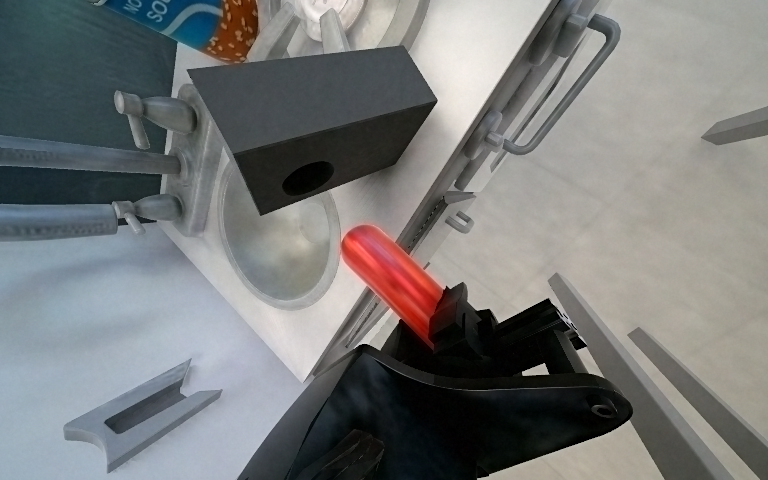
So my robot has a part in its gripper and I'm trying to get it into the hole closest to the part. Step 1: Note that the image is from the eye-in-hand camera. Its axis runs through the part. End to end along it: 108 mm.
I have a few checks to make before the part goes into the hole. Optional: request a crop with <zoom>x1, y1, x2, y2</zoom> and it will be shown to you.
<zoom>230, 130, 490, 390</zoom>
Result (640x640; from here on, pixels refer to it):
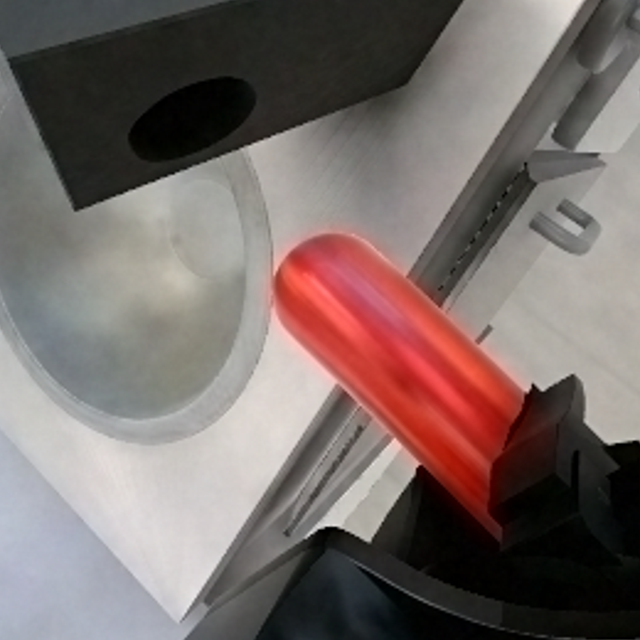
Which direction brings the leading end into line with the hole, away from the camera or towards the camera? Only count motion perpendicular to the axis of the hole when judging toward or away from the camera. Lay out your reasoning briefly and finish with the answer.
Leading end at [291, 251], hole at [194, 122]
Gap along the axis ≈ 29.3 mm
Pushed straight in, it lands at [224, 135]
Its miss has a component of 25.2 px away from the camera
Scale that way ≈ 2.05 px/mm
Offset = 25.2 / 2.05 = 12.3 mm
So: towards
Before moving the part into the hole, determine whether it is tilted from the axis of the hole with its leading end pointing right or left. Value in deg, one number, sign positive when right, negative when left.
-15
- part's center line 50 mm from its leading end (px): [458, 417]
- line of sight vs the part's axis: 81°
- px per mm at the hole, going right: 5.2
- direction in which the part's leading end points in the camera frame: [-0.71, -0.70, 0.03]
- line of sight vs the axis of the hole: 65°
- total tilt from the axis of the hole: 15°
